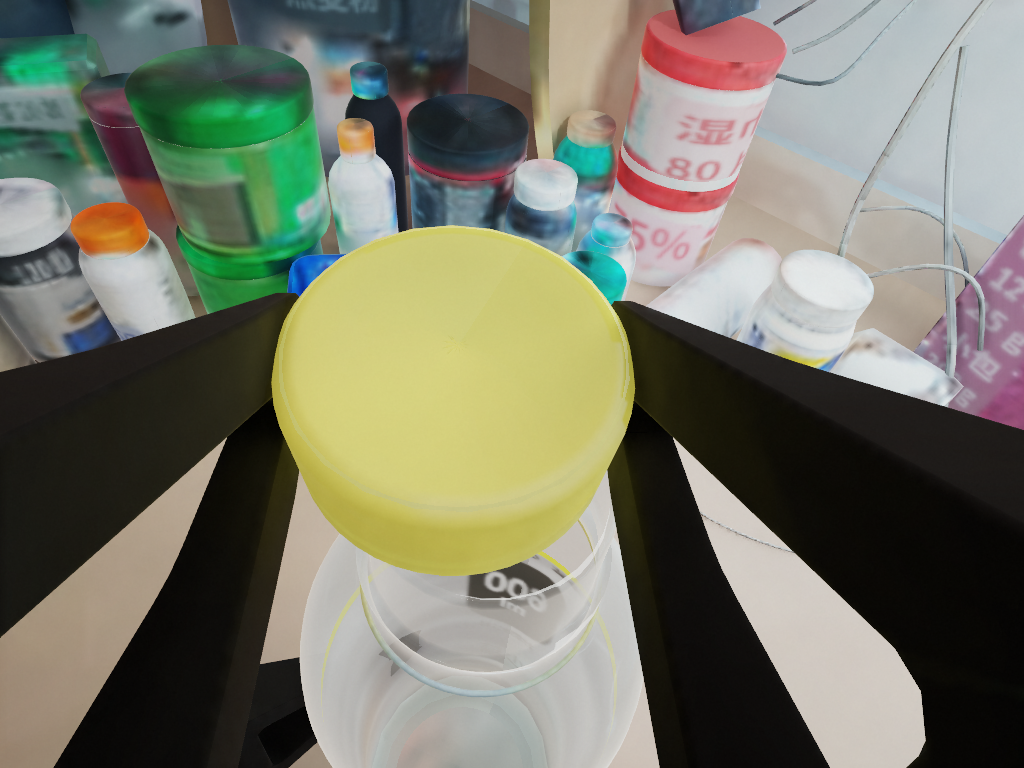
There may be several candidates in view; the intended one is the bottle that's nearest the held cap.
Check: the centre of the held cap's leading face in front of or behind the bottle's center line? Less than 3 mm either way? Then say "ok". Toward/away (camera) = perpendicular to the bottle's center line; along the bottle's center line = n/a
Behind
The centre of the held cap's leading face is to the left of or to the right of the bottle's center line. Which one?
Left
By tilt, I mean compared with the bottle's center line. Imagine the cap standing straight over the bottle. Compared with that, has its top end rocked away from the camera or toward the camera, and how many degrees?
Toward the camera, 8 degrees.
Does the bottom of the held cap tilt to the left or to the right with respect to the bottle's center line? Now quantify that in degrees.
1° left
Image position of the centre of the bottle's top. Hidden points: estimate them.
(491, 480)
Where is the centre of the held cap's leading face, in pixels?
(456, 425)
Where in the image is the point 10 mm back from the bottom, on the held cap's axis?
(457, 385)
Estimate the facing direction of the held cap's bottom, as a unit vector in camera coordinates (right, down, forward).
[-0.09, 0.55, 0.83]
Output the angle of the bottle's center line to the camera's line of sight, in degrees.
32
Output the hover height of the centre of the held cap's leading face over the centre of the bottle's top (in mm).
7.4
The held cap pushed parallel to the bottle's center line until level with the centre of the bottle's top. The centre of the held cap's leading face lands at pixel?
(456, 455)
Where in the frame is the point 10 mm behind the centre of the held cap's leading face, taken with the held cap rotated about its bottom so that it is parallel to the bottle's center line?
(457, 376)
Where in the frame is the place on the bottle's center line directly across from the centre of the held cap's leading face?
(494, 451)
